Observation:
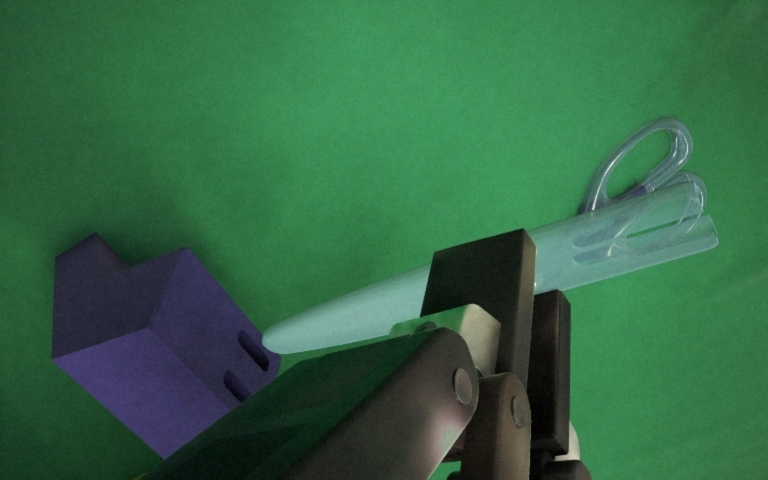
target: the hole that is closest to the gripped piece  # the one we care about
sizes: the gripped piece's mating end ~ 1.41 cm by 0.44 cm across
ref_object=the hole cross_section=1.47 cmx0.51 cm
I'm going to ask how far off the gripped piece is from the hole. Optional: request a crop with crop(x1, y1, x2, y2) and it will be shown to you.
crop(150, 200, 430, 480)
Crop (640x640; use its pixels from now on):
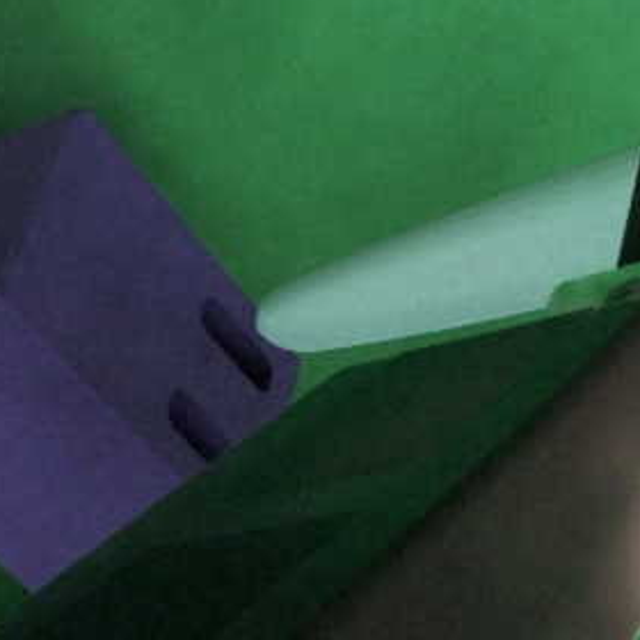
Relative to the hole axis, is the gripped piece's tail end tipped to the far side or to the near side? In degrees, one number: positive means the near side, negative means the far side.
9
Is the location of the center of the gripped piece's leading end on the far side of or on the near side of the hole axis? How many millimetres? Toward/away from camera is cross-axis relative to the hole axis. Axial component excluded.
0.1 mm to the far side
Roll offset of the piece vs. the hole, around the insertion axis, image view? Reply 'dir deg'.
ccw 3
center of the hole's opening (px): [237, 344]
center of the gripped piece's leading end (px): [263, 329]
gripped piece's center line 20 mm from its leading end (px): [395, 290]
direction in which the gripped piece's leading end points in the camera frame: [-0.82, 0.29, 0.49]
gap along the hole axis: 4.0 mm
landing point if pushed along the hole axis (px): [235, 337]
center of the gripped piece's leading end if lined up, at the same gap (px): [264, 336]
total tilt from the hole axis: 9°
